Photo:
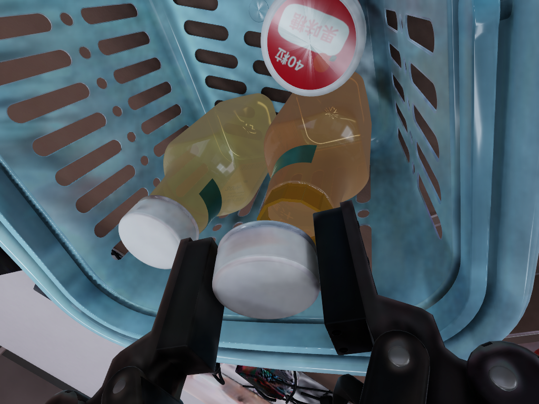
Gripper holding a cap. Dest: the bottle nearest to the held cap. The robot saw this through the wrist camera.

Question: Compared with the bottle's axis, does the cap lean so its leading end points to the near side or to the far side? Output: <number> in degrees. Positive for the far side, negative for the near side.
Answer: -2

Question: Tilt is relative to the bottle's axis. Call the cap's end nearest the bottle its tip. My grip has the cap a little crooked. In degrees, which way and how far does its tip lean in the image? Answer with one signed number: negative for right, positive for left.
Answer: 15°

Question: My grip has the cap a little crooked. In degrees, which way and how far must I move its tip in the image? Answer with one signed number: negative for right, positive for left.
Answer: -15°

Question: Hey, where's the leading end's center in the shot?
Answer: (267,255)

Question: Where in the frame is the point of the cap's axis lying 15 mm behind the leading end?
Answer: (265,287)

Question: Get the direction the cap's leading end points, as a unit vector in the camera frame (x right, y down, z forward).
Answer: [0.03, -0.65, 0.76]

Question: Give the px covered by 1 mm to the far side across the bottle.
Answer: 1.7

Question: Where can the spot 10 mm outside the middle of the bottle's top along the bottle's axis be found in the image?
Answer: (287,245)

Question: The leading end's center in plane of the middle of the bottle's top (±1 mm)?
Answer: No

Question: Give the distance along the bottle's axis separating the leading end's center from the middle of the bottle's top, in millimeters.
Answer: 18 mm

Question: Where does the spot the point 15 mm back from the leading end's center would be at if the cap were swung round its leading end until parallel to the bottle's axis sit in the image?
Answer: (255,284)

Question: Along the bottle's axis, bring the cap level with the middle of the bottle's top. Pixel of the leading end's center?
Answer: (278,226)

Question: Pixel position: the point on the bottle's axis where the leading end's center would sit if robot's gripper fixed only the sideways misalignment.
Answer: (283,259)

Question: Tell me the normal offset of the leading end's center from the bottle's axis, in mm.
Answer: 6 mm
